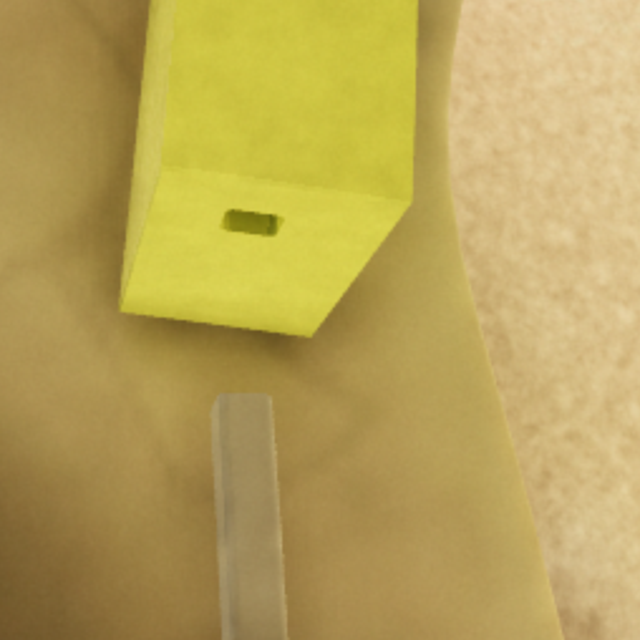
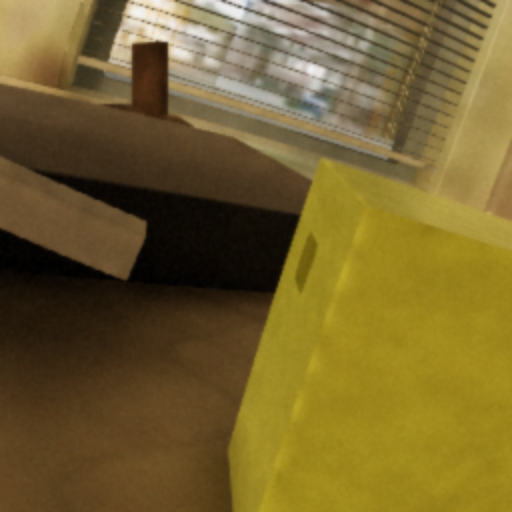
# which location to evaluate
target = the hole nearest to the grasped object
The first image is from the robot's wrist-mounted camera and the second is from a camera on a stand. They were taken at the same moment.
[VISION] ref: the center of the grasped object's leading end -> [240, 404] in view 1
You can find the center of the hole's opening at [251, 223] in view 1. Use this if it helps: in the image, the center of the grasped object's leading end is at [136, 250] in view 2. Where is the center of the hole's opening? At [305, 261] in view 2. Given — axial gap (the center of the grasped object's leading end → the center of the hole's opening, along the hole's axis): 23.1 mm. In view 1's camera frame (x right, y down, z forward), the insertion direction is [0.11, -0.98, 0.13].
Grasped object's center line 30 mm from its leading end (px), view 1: [254, 632]
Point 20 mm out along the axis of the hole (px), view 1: [239, 370]
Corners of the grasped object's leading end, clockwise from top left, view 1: [219, 392], [273, 394], [261, 416], [208, 414]
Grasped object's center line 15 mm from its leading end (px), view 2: [35, 207]
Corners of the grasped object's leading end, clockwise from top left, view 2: [147, 219], [145, 237], [125, 283], [128, 262]
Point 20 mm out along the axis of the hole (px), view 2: [166, 224]
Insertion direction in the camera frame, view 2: [0.90, 0.25, 0.36]
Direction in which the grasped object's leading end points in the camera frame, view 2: [0.79, 0.37, 0.49]
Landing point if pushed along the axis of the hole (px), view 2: [297, 292]
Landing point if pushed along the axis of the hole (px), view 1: [254, 236]
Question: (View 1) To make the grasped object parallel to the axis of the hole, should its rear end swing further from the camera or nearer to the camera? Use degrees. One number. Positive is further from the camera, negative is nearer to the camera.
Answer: 9
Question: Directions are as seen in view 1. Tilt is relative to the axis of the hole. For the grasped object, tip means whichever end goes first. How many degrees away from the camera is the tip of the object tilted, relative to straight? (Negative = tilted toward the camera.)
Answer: 9°
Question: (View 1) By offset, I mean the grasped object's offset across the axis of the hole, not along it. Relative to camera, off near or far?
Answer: Far
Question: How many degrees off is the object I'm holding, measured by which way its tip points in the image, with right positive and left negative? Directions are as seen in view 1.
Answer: -8°
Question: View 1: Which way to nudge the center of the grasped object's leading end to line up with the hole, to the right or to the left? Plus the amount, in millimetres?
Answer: Left, 0.4 mm
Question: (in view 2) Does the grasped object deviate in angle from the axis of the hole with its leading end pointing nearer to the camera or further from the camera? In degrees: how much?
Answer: Further, 10°
